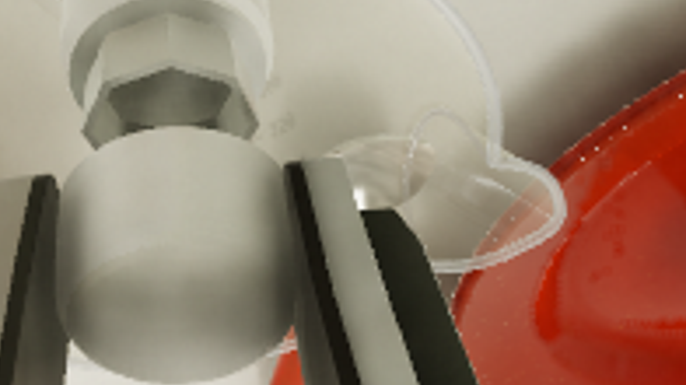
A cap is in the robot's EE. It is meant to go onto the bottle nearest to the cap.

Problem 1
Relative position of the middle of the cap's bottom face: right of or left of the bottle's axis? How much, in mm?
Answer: 0.1 mm right
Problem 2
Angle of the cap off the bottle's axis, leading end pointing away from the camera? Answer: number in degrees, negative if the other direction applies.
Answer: 4
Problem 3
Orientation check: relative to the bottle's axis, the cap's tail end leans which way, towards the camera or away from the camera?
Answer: towards
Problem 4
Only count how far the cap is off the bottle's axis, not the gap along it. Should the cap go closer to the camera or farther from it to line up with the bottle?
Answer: Closer
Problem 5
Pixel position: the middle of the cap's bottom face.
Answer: (176, 219)
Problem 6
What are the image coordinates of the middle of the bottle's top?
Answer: (171, 128)
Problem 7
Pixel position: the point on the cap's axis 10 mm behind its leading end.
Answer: (179, 282)
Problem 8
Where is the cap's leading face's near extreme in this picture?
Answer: (172, 127)
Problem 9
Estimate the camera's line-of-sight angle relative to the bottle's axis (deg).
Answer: 44
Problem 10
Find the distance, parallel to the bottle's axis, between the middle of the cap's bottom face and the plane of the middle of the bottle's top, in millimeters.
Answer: 14.2 mm
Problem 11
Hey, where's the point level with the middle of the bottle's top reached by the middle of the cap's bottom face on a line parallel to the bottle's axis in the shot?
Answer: (172, 143)
